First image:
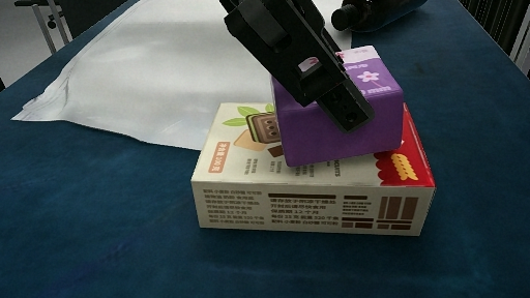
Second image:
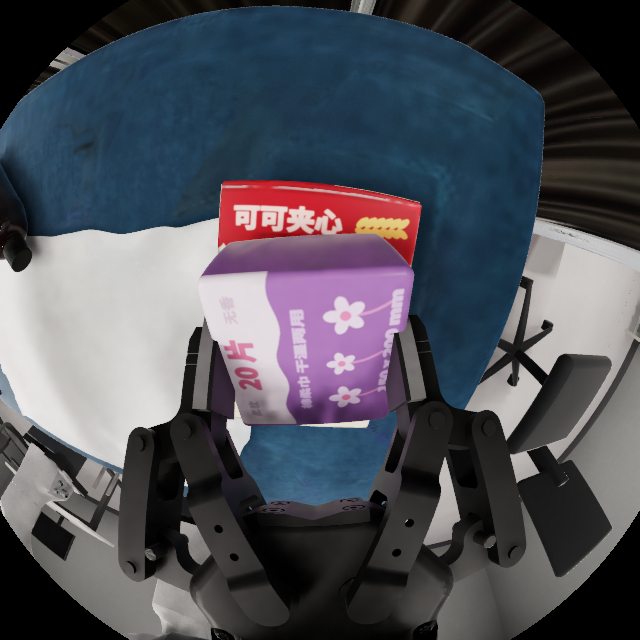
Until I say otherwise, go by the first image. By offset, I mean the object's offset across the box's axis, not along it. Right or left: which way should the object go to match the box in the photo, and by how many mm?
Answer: Left, 15.4 mm
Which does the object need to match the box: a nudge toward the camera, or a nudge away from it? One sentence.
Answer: It needs a nudge toward the camera.
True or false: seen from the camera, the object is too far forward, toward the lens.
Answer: False
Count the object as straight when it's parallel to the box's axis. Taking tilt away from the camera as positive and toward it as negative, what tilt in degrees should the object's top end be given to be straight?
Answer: +2.1°
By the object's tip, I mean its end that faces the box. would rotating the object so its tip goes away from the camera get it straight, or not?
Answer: no
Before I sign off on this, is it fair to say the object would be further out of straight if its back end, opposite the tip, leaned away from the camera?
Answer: No
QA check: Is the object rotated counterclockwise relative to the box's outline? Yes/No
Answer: Yes
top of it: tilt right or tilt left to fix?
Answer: right
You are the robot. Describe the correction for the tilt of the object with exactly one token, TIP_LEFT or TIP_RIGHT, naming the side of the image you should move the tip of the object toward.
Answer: TIP_LEFT
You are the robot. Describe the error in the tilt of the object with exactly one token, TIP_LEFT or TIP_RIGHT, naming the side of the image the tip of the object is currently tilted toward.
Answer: TIP_RIGHT
